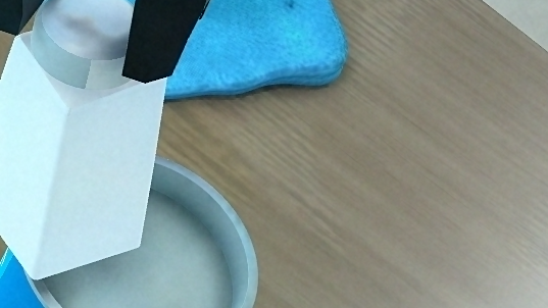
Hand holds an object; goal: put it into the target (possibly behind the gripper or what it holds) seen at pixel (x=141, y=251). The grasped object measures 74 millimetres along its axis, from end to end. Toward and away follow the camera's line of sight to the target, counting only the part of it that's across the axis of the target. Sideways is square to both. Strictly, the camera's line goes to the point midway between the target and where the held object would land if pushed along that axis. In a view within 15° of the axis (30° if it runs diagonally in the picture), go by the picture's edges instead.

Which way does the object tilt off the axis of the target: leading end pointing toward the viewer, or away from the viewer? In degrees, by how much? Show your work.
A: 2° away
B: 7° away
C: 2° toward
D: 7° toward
Leading end at (51, 215)
50 mm back along its center line: (84, 83)
If it were straight, that would be at (111, 103)
The difference has a component of 5.7 px away from the viewer
At about 3.11 px/mm, that's 5.7 / 3.11 = 1.8 mm
Its top leans asin(1.8 / 50) = 2° that way, so its leading end points toward the viewer
Answer: C
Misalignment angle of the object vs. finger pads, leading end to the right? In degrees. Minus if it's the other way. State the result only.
-4
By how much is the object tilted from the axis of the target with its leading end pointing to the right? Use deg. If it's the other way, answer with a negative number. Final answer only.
9
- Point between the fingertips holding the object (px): (84, 39)
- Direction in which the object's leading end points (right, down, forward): [-0.26, 0.67, 0.69]
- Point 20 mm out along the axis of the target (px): (166, 211)
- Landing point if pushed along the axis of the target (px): (45, 225)
